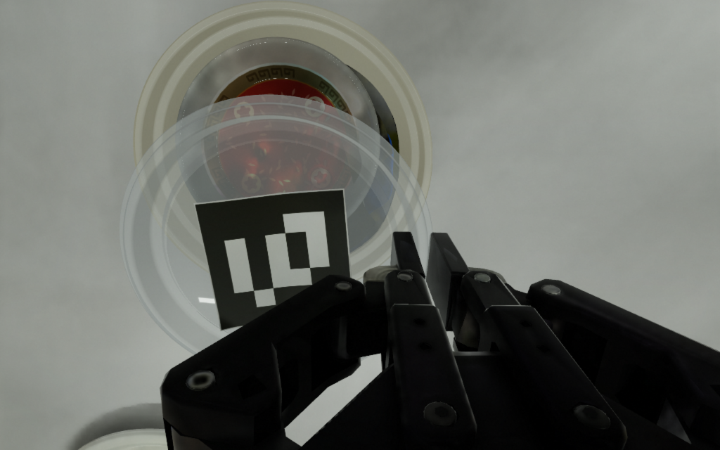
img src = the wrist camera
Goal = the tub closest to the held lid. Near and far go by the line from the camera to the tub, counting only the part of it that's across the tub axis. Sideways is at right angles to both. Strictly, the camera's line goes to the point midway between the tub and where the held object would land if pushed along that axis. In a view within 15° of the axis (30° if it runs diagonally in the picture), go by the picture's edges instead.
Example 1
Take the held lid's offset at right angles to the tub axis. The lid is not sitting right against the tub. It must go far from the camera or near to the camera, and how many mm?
Near to the camera, by 31.4 mm.
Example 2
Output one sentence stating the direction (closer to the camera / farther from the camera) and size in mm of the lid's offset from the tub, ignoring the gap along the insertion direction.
The lid is 31.4 mm farther from the camera.
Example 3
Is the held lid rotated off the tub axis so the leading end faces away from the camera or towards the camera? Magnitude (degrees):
Towards, 1°
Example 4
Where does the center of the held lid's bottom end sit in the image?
[282, 248]
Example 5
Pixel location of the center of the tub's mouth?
[285, 166]
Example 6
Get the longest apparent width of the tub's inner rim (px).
290 px
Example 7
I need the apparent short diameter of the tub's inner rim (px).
273 px
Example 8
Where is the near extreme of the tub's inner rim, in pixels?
[344, 26]
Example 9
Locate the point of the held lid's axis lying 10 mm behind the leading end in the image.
[278, 259]
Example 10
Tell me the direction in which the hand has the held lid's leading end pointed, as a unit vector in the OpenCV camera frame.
[-0.04, -0.36, 0.93]
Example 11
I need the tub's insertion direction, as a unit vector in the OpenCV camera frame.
[-0.04, -0.34, 0.94]
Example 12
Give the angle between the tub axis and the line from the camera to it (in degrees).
14°
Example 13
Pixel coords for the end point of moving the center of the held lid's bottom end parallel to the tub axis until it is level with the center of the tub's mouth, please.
[282, 246]
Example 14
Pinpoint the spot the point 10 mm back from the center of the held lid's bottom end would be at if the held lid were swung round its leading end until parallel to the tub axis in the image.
[278, 258]
